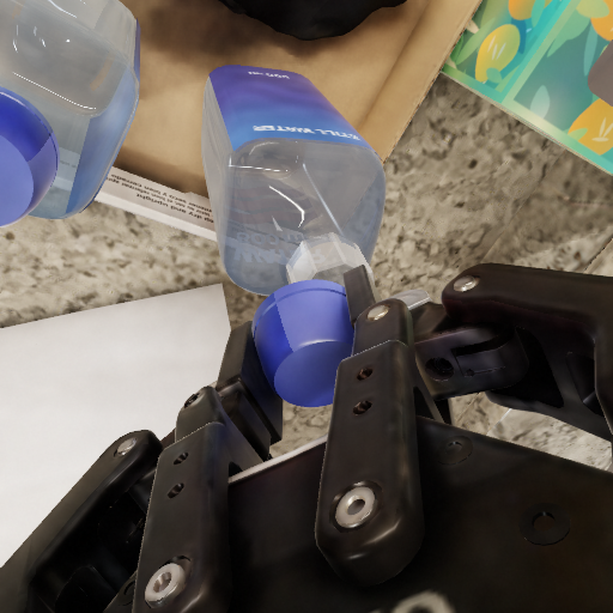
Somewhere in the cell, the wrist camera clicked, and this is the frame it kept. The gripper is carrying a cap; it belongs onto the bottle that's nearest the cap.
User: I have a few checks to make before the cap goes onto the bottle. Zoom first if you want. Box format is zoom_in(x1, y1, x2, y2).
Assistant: zoom_in(190, 210, 450, 470)
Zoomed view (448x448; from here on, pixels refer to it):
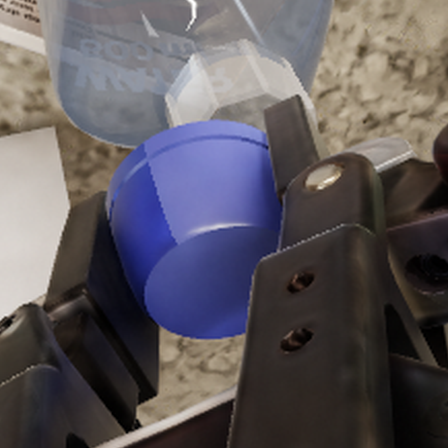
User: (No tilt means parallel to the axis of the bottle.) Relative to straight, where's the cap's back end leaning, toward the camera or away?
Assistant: It's leaning away from the camera.
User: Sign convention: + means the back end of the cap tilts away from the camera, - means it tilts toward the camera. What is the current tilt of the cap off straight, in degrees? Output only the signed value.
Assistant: +4
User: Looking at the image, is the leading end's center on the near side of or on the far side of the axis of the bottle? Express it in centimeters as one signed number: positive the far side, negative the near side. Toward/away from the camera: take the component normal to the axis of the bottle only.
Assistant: -0.40
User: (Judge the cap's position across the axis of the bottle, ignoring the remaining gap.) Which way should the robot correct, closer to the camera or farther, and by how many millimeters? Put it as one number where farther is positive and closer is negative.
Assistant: +4.0 mm
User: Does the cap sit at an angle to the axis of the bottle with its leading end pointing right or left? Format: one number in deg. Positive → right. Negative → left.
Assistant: 2
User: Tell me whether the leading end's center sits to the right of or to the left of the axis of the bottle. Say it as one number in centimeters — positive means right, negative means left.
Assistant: -1.12
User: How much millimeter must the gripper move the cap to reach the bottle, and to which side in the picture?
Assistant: 11.2 mm to the right
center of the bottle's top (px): (252, 148)
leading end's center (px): (199, 191)
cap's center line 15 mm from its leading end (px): (217, 255)
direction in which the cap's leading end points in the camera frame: [-0.19, -0.64, 0.74]
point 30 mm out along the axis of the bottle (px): (301, 259)
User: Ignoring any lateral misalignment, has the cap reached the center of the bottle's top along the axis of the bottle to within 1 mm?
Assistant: no
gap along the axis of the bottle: 1.06 cm
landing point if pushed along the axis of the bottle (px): (187, 155)
